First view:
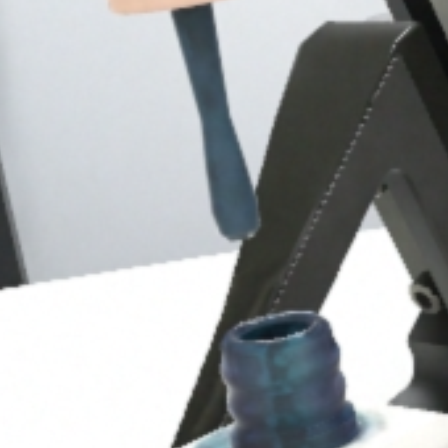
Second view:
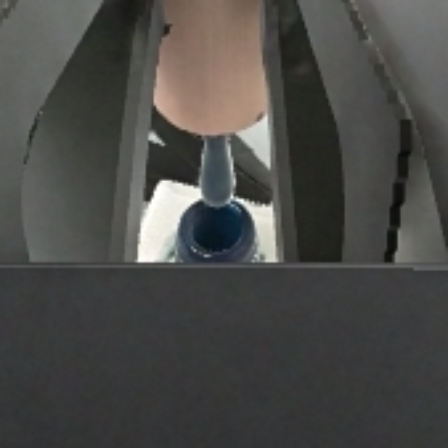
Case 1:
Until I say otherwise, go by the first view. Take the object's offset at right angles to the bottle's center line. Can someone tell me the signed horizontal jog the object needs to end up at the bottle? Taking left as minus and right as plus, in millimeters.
+1.5 mm
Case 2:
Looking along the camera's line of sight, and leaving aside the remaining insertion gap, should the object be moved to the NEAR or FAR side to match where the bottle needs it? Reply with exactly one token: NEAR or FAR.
NEAR
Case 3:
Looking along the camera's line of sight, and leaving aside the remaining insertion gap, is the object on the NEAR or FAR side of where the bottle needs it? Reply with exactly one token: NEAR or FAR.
FAR
